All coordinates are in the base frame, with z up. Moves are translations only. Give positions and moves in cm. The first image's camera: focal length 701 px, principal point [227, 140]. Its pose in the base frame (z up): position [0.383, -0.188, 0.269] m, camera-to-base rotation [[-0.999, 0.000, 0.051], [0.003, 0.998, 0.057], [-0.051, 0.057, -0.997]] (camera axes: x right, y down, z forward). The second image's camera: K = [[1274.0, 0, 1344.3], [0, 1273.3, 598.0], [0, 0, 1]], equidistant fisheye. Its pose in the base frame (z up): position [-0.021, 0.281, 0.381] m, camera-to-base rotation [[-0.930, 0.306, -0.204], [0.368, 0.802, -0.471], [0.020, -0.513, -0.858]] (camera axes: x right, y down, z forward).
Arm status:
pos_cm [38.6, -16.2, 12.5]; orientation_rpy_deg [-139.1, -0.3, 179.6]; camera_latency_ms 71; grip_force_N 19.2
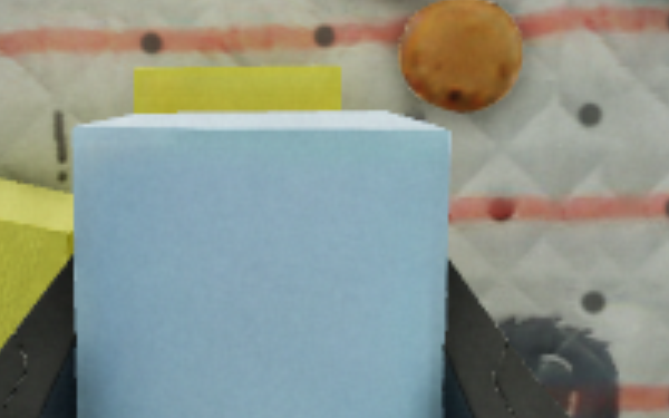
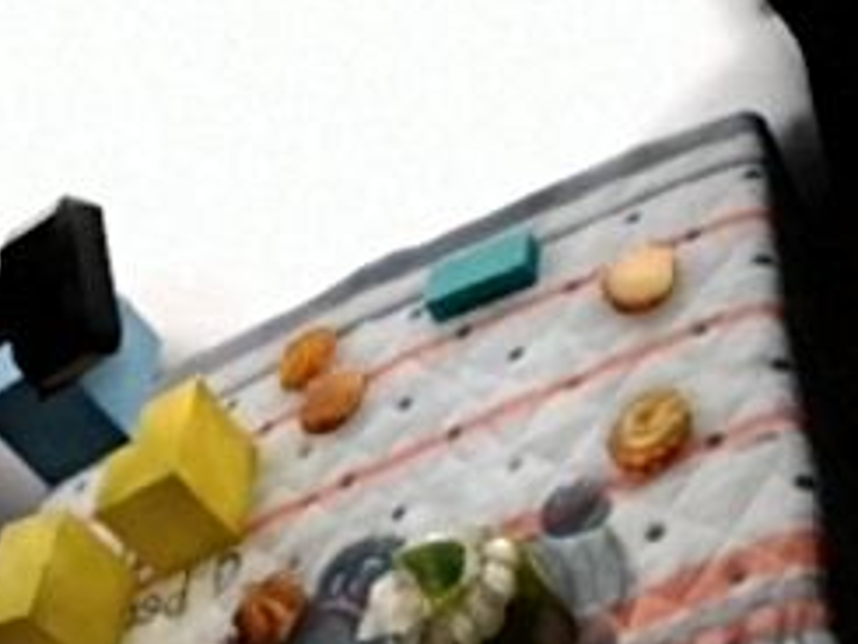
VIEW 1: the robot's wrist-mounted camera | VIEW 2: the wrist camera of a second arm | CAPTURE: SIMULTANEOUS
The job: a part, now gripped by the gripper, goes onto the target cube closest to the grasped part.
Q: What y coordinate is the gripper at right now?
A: -16.2 cm
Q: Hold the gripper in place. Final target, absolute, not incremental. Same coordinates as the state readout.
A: [38.6, -16.2, 12.5]
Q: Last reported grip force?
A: 19.2 N
